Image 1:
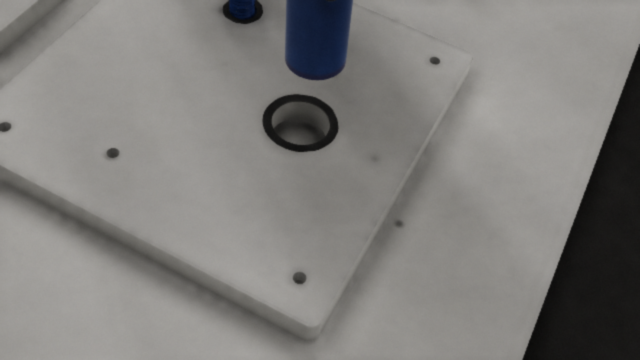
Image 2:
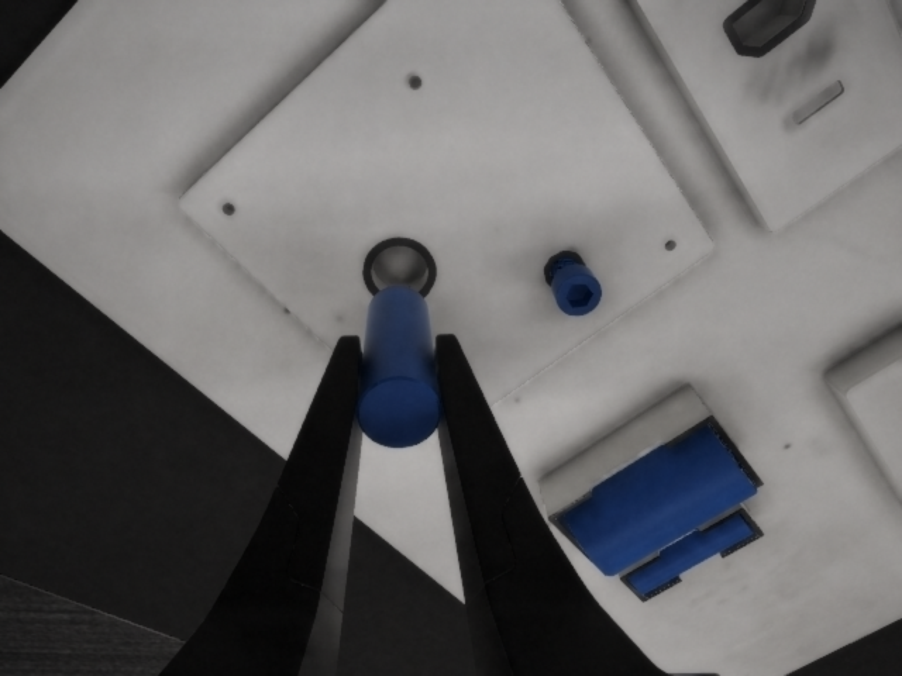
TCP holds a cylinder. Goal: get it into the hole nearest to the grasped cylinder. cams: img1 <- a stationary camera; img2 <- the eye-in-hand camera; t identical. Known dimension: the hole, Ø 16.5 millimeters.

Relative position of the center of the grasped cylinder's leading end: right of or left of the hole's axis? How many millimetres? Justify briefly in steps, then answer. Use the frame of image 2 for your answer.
Leading end at [398, 313], hole at [399, 272]
Gap along the axis ≈ 24.6 mm
Pushed straight in, it lands at [399, 277]
Its miss has a component of 0.5 px left
Scale that way ≈ 3.4 px/mm
Offset = 0.5 / 3.4 = 0.1 mm
=> left, 0.1 mm

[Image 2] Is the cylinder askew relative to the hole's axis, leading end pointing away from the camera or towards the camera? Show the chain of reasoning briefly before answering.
If it were straight, the cylinder would be seen about 26° from end-on
It's seen about 22° from end-on
Its back end leans 26 - 22 = 4° towards the camera, so its leading end points away from the camera
=> away

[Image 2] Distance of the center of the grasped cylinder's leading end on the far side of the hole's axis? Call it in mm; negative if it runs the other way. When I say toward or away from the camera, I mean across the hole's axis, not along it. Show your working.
Image 2: leading end at [398, 313], hole at [399, 272]
Image 1: leading end at [315, 59], hole at [300, 122]
Let g be the gap along the axis, d the offset away from image 2's camera, and s the offset to the right in image 2
s ≈ -0.2 mm
In image 2 it looks 10.6 mm out along the axis: 0.37 g + 0.93 d = 10.6
In image 1 it looks 16.7 mm out along the axis: 0.66 g + 0.32 d + 0.68 s = 16.7
Solving: g = 24.8 mm, d = 1.5 mm
=> 1.5

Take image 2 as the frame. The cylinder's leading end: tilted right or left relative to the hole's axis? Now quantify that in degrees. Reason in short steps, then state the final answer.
Leading end at [398, 313]
50 mm back along its center line: [401, 413]
If it were straight, that would be at [395, 426]
The difference has a component of 5.7 px right
At about 5.25 px/mm, that's 5.7 / 5.25 = 1.1 mm
Its back end leans asin(1.1 / 50) = 1° that way, so its leading end points left
=> left, 1°
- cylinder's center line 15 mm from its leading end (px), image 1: [318, 15]
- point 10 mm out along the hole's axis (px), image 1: [304, 98]
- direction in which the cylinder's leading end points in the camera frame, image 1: [-0.05, 0.60, 0.80]
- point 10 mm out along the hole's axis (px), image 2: [399, 286]
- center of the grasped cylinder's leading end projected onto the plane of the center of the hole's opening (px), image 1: [306, 121]

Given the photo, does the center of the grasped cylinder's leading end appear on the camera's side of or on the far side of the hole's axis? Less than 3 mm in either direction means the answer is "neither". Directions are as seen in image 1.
neither

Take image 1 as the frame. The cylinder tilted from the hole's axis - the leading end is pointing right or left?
right

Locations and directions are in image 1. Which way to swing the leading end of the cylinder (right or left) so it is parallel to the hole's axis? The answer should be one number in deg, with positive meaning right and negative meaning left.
-4
